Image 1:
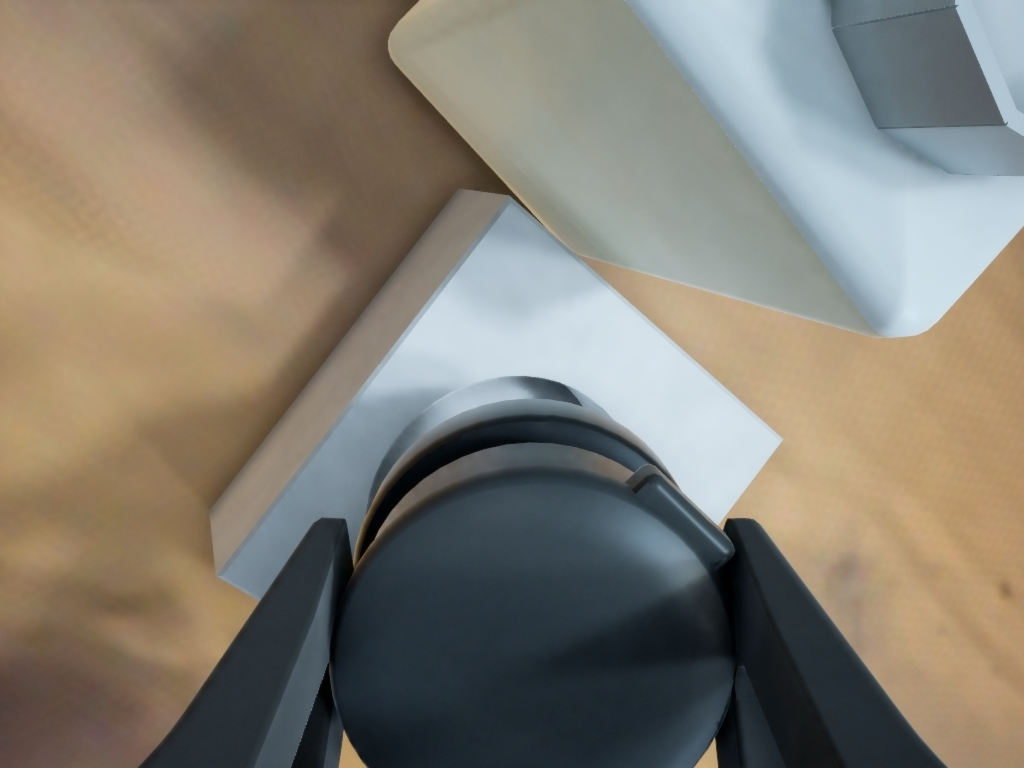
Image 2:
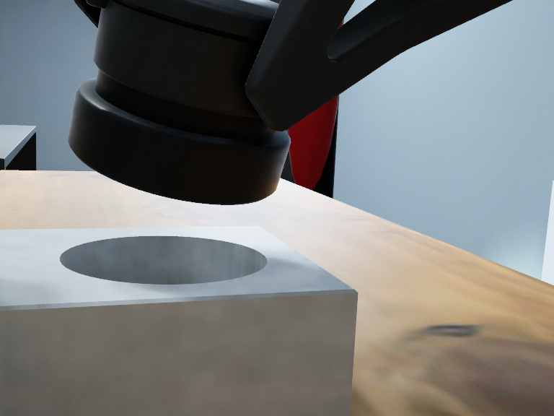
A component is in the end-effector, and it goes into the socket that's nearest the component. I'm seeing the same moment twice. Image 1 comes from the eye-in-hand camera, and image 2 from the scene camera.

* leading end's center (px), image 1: (528,552)
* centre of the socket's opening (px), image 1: (508,512)
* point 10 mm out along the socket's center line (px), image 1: (530,535)
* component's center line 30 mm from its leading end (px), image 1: (545,655)
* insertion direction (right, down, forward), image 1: [-0.33, -0.23, 0.92]
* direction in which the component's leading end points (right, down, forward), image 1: [-0.05, -0.19, 0.98]
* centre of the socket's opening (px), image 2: (165,256)
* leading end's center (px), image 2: (175,162)
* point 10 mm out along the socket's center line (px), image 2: (166,212)
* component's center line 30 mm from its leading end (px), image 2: (206,20)
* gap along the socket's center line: 22 mm
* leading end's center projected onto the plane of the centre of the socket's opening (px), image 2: (173,262)
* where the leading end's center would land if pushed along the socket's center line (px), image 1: (481,499)
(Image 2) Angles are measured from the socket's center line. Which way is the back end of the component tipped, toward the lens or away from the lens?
Toward the lens
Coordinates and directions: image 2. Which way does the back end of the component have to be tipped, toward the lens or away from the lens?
Away from the lens
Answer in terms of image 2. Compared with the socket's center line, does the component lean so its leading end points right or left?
left
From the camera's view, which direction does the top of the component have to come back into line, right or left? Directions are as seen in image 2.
Left
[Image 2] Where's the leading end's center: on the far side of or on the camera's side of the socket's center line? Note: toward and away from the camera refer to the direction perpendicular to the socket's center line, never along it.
camera's side
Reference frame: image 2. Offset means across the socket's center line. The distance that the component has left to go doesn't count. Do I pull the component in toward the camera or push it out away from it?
Push it out away from the camera, 5 mm.
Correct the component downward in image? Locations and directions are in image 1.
Yes
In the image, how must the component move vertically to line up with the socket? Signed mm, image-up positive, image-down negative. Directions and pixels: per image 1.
-3 mm
